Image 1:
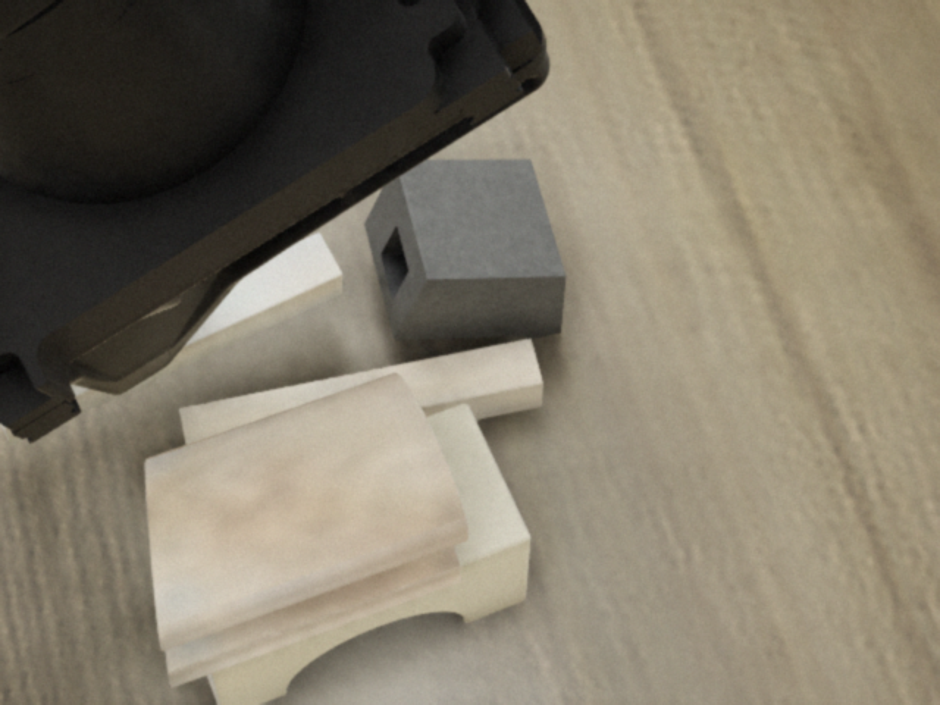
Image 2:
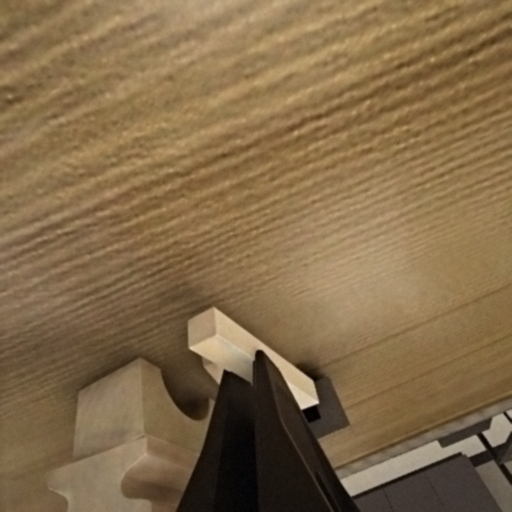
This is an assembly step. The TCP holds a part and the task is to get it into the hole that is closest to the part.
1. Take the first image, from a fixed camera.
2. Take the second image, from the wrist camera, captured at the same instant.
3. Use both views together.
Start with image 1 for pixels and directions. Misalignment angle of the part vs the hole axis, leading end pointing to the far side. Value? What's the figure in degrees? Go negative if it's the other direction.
-8
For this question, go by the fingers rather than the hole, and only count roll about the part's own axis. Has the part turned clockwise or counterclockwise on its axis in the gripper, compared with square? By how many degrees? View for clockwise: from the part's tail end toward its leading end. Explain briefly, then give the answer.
Across its leading end, its midline runs from [319, 241] to [343, 284]
Square in the fingers, that would run from [319, 242] to [343, 284]
So it's rolled about 1° clockwise
Final answer: Clockwise, 1 degree
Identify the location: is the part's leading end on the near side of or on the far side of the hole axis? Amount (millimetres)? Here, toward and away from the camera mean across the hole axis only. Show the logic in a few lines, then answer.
Leading end at [331, 262], hole at [394, 262]
Gap along the axis ≈ 10.9 mm
Pushed straight in, it lands at [384, 261]
Its miss has a component of 10.4 px to the far side
Scale that way ≈ 1.89 px/mm
Offset = 10.4 / 1.89 = 5.5 mm
Final answer: Far side, 5.5 mm
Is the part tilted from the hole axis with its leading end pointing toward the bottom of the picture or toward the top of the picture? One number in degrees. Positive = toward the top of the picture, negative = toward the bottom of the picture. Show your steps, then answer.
Leading end at [331, 262]
20 mm back along its center line: [237, 305]
If it were straight, that would be at [231, 265]
The difference has a component of 41.1 px toward the bottom of the picture
At about 5.28 px/mm, that's 41.1 / 5.28 = 7.8 mm
Its tail end leans asin(7.8 / 20) = 23° that way, so its leading end points toward the top of the picture
Final answer: 23
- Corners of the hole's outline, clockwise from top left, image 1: [396, 224], [408, 271], [392, 300], [380, 254]
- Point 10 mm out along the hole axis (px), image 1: [345, 263]
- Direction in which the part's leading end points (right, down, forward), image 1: [0.88, -0.42, 0.22]
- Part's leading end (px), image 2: [305, 395]
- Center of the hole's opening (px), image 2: [304, 410]
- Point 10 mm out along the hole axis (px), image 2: [303, 409]
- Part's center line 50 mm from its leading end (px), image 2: [238, 351]
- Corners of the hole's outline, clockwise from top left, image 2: [288, 403], [311, 393], [321, 418], [298, 427]
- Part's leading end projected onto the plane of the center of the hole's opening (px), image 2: [307, 397]
